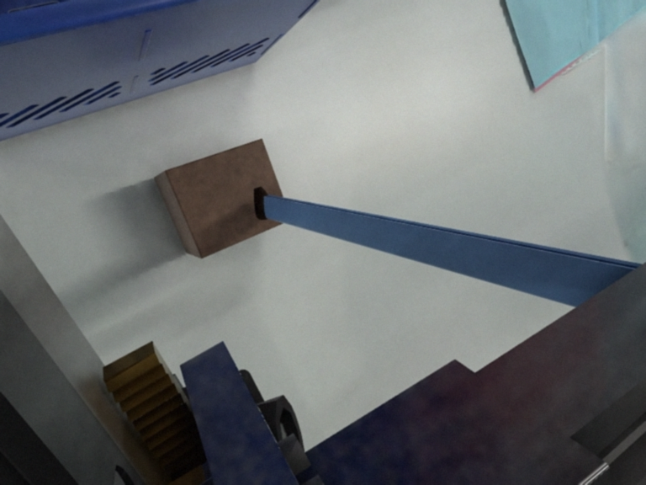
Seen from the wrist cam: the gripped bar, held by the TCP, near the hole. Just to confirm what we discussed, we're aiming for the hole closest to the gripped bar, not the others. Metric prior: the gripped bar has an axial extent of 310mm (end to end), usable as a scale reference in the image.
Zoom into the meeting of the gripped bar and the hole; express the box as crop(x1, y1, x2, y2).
crop(220, 150, 320, 250)
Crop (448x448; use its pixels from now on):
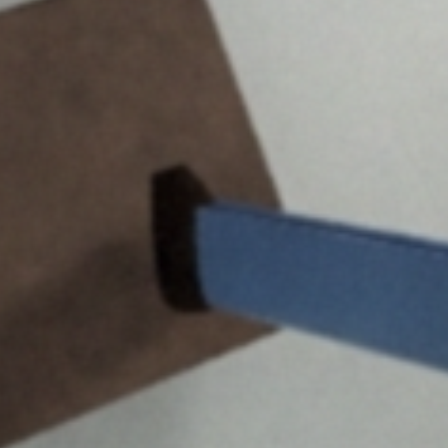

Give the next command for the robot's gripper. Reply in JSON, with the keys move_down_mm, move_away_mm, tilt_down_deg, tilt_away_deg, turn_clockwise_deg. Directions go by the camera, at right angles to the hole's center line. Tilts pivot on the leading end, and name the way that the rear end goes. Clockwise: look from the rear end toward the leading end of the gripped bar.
{"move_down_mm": -2.2, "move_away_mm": 0.3, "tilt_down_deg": -8, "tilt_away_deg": -5, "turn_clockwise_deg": 0}

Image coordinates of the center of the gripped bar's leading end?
(222, 255)

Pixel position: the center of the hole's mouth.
(194, 238)

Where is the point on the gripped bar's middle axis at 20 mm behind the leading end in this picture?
(305, 274)

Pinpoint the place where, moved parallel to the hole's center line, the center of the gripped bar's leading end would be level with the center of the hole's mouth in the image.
(193, 256)
